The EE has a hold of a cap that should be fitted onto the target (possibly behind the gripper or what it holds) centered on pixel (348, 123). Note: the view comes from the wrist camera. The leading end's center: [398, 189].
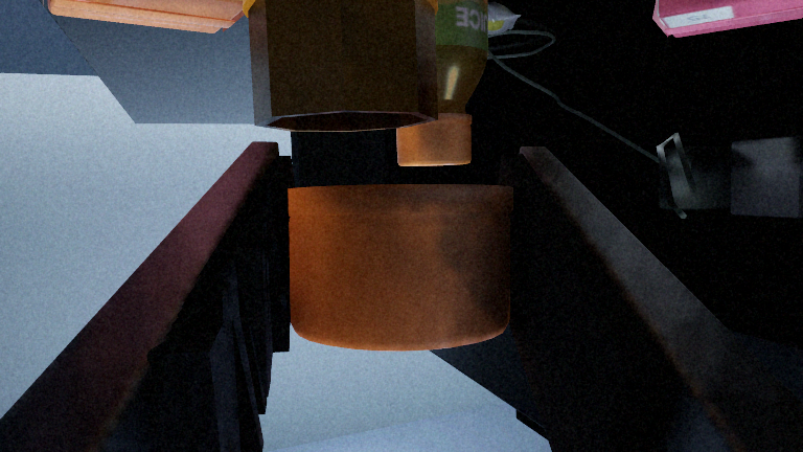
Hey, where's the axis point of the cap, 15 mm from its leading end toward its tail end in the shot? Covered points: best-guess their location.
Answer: [400, 297]
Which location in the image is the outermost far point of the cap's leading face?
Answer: [394, 193]
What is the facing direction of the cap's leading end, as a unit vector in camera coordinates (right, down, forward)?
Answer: [-0.01, -1.00, -0.03]
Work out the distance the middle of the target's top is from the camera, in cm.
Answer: 8.0 cm
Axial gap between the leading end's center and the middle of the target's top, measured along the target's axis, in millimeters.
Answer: 9.4 mm
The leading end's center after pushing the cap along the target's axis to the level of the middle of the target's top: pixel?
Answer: [396, 120]
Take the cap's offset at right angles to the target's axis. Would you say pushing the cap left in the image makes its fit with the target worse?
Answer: No
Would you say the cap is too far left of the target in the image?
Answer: No
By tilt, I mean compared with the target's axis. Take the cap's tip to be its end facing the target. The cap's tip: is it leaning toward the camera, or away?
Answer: away
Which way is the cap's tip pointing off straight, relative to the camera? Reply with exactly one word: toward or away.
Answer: away
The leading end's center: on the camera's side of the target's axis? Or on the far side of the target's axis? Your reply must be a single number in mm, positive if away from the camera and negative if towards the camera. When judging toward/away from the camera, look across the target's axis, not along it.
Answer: -2.9
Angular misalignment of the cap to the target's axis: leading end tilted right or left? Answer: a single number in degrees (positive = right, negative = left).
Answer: 1
